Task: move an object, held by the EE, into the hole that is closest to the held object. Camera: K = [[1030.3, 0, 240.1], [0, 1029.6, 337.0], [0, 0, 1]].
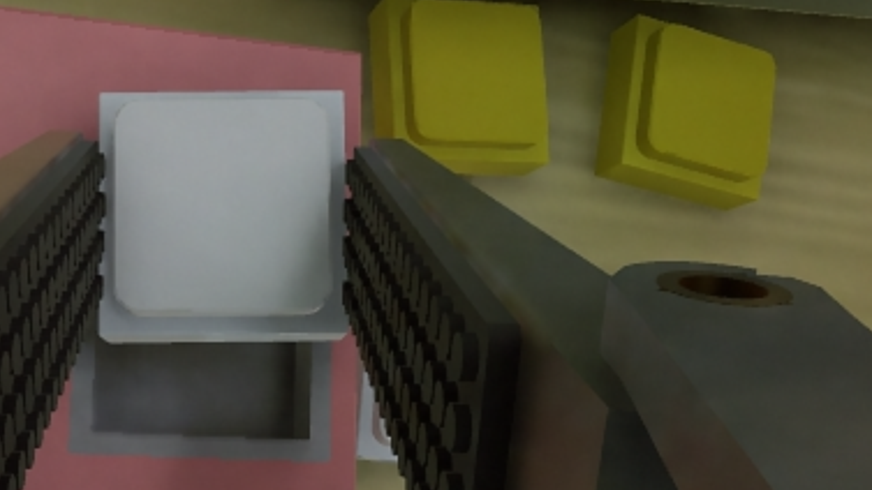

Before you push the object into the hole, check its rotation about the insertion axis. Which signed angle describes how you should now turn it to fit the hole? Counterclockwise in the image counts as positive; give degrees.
-3°
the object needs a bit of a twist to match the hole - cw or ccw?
cw
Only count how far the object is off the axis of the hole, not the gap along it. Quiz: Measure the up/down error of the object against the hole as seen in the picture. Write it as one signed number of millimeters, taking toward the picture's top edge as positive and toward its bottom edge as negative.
+11.7 mm
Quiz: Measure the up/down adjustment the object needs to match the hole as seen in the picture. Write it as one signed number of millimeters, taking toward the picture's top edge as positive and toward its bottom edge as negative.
-11.7 mm
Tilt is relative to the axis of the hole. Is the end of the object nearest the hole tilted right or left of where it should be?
right
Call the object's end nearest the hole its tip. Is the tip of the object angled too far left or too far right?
Too far right
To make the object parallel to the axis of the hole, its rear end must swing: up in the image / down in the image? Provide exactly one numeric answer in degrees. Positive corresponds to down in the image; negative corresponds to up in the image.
-1
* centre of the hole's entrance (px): [207, 325]
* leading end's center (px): [223, 227]
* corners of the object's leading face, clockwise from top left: [107, 115], [336, 113], [341, 340], [107, 343]
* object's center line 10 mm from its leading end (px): [222, 210]
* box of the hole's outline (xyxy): [91, 208, 314, 440]
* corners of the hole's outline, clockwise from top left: [101, 208], [314, 227], [309, 440], [91, 432]
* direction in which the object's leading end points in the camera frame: [-0.01, 0.10, 0.99]
